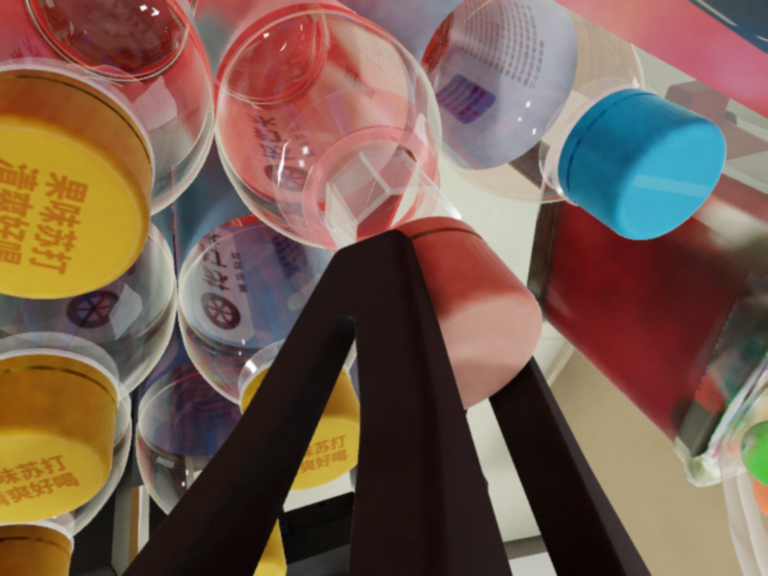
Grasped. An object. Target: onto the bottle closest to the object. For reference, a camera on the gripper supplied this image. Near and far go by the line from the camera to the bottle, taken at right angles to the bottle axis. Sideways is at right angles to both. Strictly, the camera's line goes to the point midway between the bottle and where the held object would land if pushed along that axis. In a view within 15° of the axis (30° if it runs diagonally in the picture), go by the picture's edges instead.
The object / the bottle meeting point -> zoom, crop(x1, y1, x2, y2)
crop(260, 110, 540, 390)
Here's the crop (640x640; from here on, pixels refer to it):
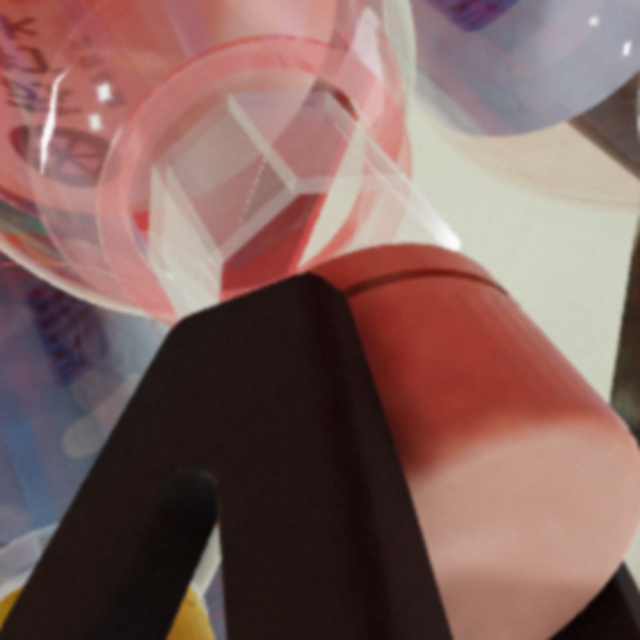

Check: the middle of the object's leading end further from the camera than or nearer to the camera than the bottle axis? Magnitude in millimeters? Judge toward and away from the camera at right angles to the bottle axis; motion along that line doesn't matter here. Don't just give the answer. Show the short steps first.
Leading end at (355, 399), bottle at (330, 299)
Gap along the axis ≈ 7.9 mm
Pushed straight on, it lands at (320, 346)
Its miss has a component of 33.5 px further from the camera
Scale that way ≈ 8.99 px/mm
Offset = 33.5 / 8.99 = 3.7 mm
So: 3.7 mm further

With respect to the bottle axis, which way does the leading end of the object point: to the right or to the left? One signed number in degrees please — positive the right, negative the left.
-1

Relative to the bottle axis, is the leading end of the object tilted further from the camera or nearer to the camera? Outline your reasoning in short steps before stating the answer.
Leading end at (355, 399)
20 mm back along its center line: (476, 574)
If it were straight, that would be at (464, 566)
The difference has a component of 14.5 px further from the camera
At about 8.72 px/mm, that's 14.5 / 8.72 = 1.7 mm
Its tail end leans asin(1.7 / 20) = 5° that way, so its leading end points nearer to the camera
So: Nearer
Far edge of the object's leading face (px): (417, 487)
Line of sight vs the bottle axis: 39°
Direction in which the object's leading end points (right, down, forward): [-0.38, -0.62, 0.68]
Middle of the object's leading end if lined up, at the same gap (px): (366, 350)
